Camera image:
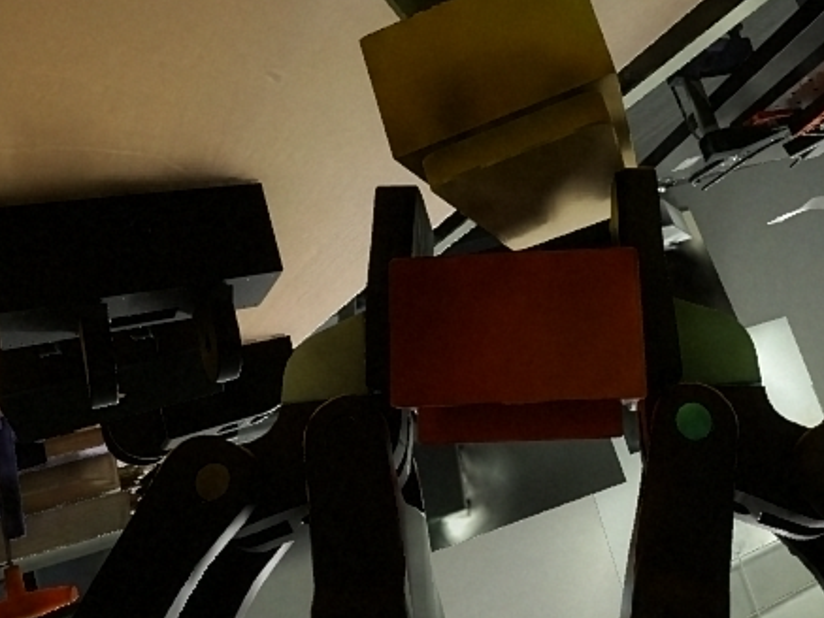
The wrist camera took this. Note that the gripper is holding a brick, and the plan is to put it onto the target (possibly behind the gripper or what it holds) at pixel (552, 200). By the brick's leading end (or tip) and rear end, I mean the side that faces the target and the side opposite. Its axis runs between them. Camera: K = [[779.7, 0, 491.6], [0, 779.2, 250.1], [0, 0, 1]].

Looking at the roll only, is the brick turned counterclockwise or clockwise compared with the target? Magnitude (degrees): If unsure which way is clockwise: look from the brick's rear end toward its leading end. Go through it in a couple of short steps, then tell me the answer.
Across its leading end, its midline runs from (425, 297) to (615, 289)
Matched to the target, that would run from (429, 300) to (615, 286)
So it's rolled about 11° clockwise
Answer: clockwise, 11°
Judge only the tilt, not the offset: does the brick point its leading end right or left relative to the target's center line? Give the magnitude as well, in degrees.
right, 15°
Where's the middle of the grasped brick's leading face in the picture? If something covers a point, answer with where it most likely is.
(519, 293)
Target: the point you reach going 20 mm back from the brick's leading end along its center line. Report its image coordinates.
(524, 414)
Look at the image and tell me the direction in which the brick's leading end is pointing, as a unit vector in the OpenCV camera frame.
[-0.03, -0.97, 0.22]
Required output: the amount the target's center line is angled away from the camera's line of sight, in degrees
75°
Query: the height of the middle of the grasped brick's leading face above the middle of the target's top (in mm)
13.2 mm
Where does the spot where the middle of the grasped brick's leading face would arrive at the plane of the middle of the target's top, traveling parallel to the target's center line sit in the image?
(496, 220)
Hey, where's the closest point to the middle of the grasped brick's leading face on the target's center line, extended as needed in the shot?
(576, 273)
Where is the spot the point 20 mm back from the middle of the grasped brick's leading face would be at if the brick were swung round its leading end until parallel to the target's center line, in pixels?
(557, 409)
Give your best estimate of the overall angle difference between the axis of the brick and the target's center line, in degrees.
15°
